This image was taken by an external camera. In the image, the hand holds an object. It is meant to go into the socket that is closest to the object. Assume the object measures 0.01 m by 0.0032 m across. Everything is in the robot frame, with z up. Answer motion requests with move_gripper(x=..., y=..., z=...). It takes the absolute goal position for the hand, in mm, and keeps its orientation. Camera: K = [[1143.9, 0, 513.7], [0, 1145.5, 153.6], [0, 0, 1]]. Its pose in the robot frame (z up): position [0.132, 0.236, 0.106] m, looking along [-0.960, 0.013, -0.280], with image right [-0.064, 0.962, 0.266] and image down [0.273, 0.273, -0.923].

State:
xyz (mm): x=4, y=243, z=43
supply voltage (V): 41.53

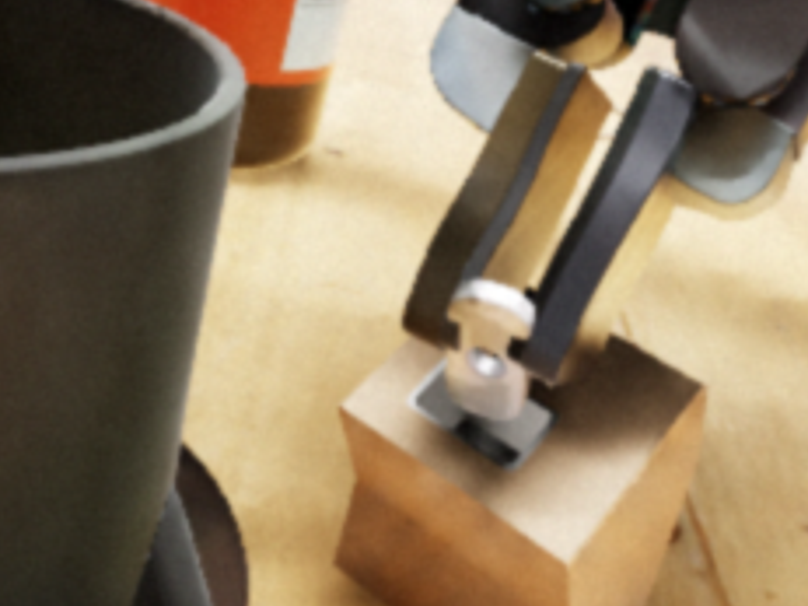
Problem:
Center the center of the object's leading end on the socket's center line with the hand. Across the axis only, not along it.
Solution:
move_gripper(x=4, y=243, z=43)

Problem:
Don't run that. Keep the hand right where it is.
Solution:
move_gripper(x=4, y=243, z=43)
